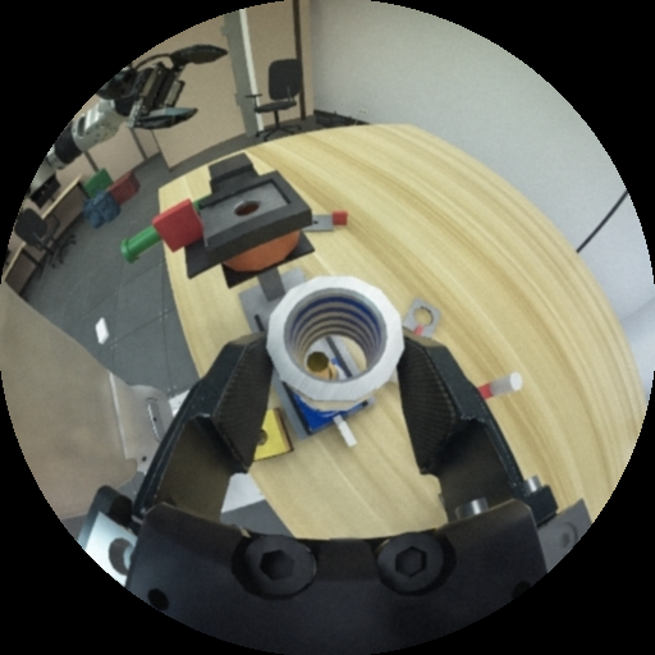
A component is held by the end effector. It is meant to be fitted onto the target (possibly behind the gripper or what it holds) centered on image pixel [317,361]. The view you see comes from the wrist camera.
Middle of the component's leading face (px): (335, 365)
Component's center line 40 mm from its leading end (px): (335, 335)
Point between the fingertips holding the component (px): (335, 335)
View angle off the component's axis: 15°
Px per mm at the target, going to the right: 1.9
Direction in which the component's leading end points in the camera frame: [0.03, 0.41, 0.91]
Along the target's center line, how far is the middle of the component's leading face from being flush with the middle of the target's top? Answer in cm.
Hard to tell from this far: about 0.00 to 0.70 cm. A closer look would settle it.
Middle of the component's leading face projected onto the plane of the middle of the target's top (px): (334, 366)
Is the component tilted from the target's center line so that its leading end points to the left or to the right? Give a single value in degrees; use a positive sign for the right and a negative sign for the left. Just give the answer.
1
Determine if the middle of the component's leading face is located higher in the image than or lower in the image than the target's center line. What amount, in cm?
Lower, 0.28 cm
